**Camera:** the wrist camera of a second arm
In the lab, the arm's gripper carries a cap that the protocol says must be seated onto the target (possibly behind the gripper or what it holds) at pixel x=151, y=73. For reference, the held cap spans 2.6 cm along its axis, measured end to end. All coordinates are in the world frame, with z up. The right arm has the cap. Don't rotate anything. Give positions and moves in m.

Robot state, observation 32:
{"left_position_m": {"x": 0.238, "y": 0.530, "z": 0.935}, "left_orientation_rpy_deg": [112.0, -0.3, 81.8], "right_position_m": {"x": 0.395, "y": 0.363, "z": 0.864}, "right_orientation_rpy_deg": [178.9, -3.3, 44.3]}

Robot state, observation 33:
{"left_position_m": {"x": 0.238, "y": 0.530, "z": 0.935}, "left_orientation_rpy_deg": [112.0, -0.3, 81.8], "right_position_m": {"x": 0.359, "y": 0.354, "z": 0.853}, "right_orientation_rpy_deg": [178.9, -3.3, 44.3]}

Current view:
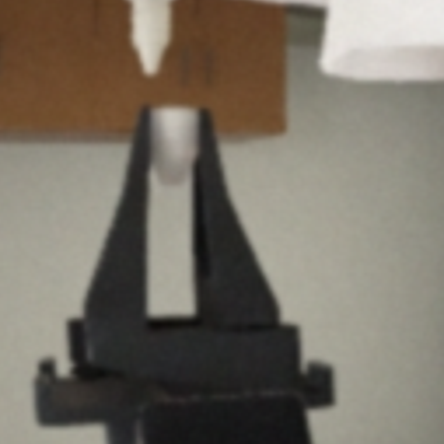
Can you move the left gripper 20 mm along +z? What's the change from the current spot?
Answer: {"x": 0.000, "y": 0.000, "z": 0.020}
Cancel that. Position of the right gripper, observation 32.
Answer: {"x": 0.395, "y": 0.363, "z": 0.864}
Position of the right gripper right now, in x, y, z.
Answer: {"x": 0.359, "y": 0.354, "z": 0.853}
